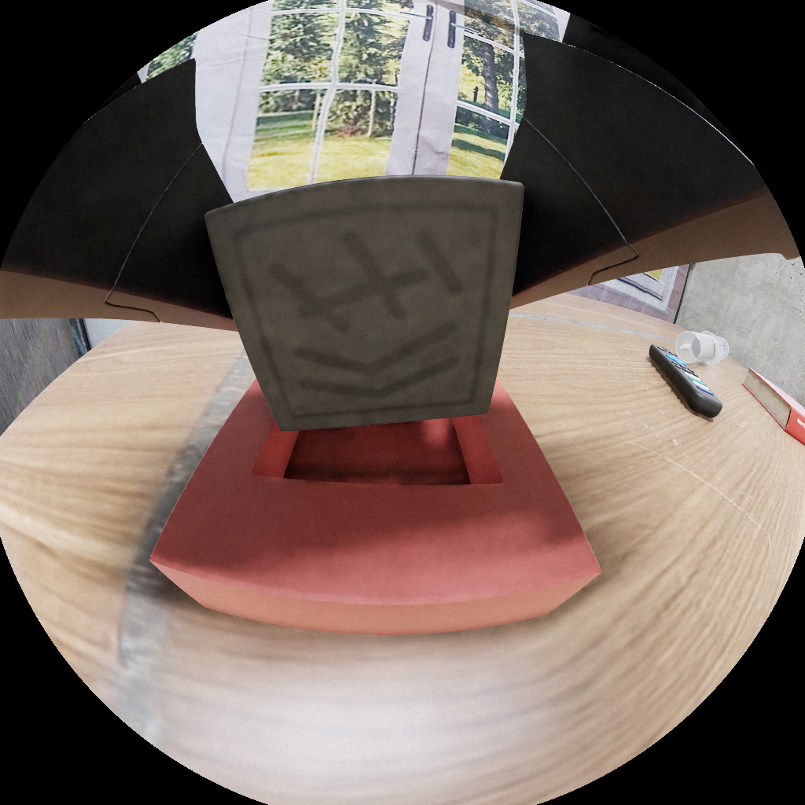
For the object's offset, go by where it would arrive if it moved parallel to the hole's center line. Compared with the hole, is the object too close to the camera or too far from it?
Too far

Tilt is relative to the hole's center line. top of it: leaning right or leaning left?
left

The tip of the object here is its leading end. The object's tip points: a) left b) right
b

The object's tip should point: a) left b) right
a

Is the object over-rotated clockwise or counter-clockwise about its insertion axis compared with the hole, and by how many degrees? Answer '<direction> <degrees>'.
counter-clockwise 3

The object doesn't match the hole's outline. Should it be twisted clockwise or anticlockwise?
clockwise

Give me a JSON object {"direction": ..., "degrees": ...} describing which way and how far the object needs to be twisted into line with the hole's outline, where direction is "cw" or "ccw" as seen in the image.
{"direction": "cw", "degrees": 3}

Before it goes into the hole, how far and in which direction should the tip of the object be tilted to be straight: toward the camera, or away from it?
10° toward the camera

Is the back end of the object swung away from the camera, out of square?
No
